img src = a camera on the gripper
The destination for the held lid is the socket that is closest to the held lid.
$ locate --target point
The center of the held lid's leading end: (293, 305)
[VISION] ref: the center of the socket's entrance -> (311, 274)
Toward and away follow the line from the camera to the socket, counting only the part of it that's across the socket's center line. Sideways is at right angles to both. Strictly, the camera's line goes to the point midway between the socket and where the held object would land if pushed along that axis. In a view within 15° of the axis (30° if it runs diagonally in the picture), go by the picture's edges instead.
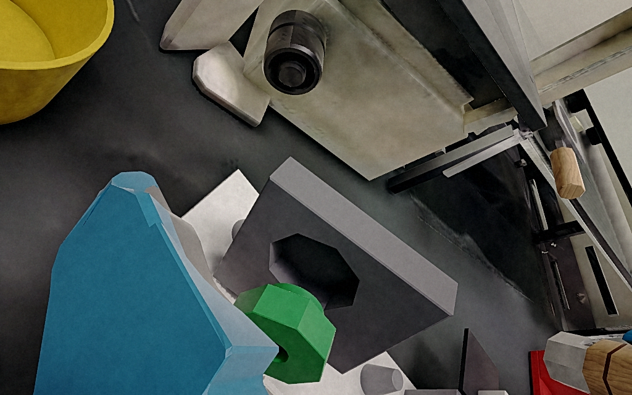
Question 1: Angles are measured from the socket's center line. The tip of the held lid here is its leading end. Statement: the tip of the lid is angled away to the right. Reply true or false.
false
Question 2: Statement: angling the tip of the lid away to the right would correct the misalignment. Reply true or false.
true
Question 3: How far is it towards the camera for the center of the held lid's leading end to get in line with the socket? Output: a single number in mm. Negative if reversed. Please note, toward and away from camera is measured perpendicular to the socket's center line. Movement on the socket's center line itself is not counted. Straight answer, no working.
-0.5
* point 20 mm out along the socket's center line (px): (292, 305)
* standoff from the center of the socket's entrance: 19.8 mm
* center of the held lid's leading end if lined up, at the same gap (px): (292, 305)
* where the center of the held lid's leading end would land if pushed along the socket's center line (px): (312, 274)
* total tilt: 4.7 degrees
